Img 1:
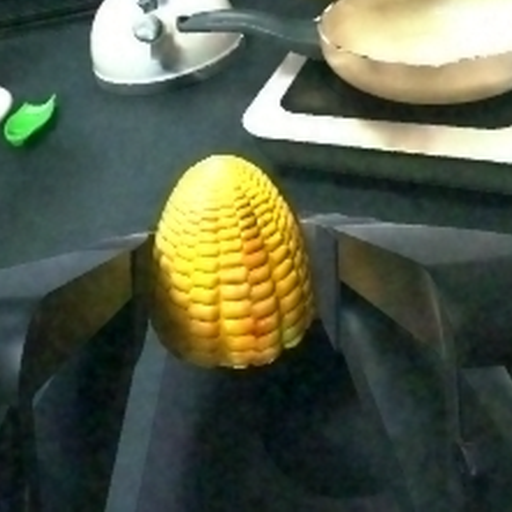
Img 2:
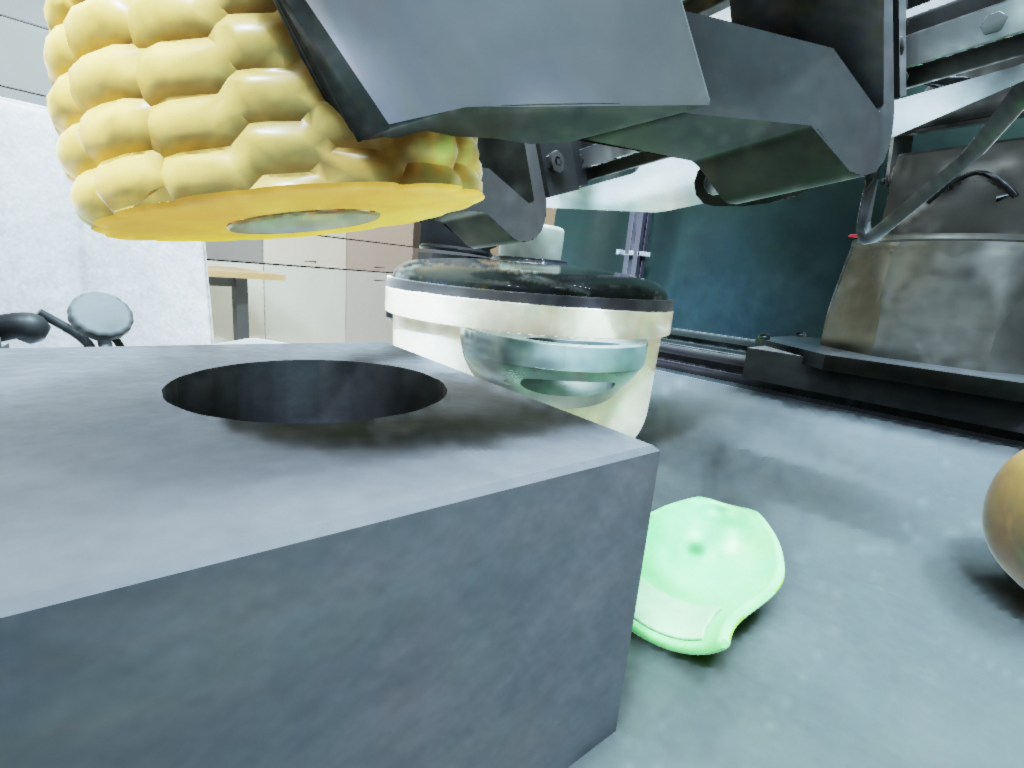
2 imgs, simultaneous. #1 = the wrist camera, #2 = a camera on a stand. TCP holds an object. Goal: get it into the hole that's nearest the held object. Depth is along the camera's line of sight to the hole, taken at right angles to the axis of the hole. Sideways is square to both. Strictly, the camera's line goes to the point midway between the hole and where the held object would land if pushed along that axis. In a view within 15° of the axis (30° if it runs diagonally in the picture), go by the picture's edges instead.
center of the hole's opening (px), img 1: (338, 394)
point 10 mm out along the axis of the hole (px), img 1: (333, 366)
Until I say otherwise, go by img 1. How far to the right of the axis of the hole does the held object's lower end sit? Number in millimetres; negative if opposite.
-20.1
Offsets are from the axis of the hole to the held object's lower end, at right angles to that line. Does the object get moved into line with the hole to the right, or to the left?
right
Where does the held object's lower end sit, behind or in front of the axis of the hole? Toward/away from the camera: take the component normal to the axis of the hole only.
behind
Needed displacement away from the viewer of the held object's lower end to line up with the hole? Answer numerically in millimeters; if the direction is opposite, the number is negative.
-11.3
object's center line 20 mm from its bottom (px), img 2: (267, 17)
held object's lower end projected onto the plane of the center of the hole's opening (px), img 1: (250, 369)
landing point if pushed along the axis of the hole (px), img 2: (312, 428)
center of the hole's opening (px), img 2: (318, 384)
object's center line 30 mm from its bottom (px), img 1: (222, 192)
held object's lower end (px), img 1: (232, 304)
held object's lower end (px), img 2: (310, 223)
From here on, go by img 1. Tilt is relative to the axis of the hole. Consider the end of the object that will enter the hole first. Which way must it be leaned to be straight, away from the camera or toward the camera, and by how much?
Away from the camera, 8.8°
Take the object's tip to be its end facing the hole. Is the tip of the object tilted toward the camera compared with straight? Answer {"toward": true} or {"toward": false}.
{"toward": true}
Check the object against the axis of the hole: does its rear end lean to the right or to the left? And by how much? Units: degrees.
right, 7.9°
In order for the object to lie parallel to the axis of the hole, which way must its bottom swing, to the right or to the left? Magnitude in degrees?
right, 7.9°
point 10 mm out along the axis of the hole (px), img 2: (318, 323)
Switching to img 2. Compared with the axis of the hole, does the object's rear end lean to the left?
yes
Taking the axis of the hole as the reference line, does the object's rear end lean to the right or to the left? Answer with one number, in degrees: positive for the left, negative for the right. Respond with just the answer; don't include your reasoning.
11.4
